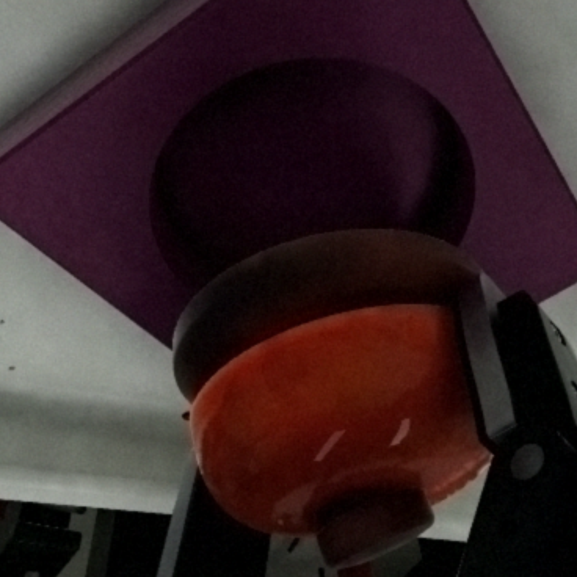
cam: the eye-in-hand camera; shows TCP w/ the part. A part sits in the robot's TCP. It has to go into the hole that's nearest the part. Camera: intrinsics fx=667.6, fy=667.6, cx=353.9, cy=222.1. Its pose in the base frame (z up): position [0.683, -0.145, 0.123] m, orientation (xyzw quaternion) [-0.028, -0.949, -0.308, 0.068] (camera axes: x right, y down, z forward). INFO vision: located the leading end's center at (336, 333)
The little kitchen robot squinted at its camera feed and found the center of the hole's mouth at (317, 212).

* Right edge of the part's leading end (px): (489, 302)
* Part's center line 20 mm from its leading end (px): (353, 415)
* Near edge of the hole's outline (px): (291, 60)
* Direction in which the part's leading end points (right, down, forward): [-0.19, -0.74, 0.65]
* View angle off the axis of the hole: 35.2°
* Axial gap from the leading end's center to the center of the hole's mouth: 19.2 mm
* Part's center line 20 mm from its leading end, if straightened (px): (349, 404)
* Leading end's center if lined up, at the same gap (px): (327, 265)
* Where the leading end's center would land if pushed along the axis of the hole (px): (327, 278)

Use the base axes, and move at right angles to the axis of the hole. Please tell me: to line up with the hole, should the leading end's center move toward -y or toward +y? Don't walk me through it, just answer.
-y

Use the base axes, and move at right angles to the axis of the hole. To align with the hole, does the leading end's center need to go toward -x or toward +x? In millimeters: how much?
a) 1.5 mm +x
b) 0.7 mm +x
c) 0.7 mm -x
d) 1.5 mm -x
a

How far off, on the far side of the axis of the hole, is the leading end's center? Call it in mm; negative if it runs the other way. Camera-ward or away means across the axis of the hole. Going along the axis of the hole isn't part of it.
20.4

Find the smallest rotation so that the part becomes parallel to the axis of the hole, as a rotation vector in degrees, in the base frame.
[13, 3, 0]

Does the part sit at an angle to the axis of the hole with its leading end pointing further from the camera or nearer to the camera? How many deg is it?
12.8° nearer

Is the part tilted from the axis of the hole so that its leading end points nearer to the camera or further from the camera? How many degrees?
12.8° nearer

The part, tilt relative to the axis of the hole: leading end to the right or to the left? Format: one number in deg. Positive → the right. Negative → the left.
-1.4

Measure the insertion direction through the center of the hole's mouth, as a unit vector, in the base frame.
[0.00, 0.00, -1.00]
